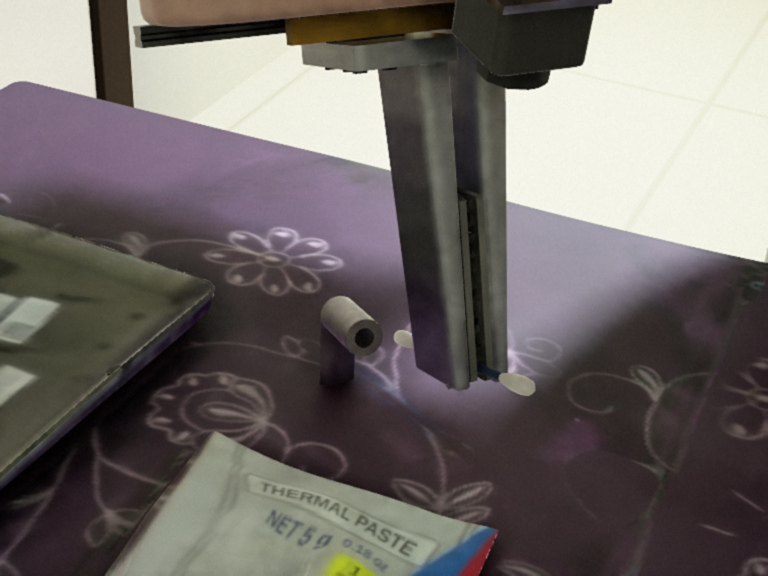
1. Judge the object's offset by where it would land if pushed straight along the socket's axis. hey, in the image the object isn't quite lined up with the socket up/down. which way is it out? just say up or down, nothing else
up
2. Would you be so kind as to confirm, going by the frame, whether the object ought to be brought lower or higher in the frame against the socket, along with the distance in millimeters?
Lower, 5.7 mm
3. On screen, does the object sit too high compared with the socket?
Yes
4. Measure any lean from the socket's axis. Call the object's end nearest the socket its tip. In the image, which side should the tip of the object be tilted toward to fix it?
Right
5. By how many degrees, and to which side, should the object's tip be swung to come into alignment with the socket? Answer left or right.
3.4 degrees, right
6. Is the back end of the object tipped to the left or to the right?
right
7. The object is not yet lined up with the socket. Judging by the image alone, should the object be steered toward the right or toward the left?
Toward the left
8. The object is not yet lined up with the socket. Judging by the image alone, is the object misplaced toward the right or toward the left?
Toward the right
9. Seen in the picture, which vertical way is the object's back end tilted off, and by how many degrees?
Up, 8.4°
